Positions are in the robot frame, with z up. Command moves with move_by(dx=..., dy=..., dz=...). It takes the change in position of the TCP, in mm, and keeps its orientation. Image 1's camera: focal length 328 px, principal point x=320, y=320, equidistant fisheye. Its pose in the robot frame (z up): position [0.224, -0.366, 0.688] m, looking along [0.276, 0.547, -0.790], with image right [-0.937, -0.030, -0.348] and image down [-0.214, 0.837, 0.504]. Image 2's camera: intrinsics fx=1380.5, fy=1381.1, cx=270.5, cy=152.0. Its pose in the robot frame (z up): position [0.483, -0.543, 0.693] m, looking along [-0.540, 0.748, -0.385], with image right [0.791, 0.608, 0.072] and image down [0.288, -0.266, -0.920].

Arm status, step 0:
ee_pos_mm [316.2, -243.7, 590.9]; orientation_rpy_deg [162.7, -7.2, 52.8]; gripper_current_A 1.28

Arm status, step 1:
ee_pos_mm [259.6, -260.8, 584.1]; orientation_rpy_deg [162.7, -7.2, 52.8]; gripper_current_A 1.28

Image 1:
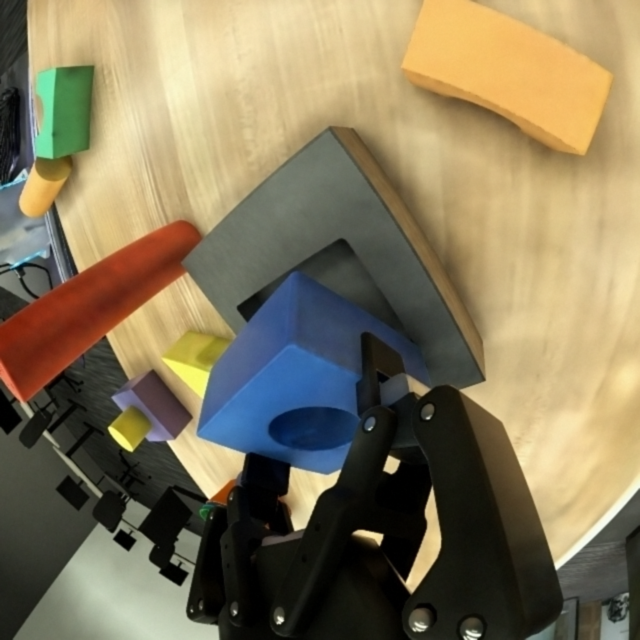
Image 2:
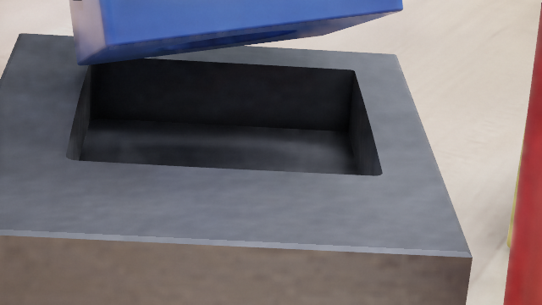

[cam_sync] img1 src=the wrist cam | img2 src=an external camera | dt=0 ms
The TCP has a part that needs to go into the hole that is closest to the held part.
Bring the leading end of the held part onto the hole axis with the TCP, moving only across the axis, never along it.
move_by(dx=0.4, dy=-0.5, dz=0.0)

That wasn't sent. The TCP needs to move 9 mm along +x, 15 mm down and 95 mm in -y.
move_by(dx=9.0, dy=-95.0, dz=-15.0)
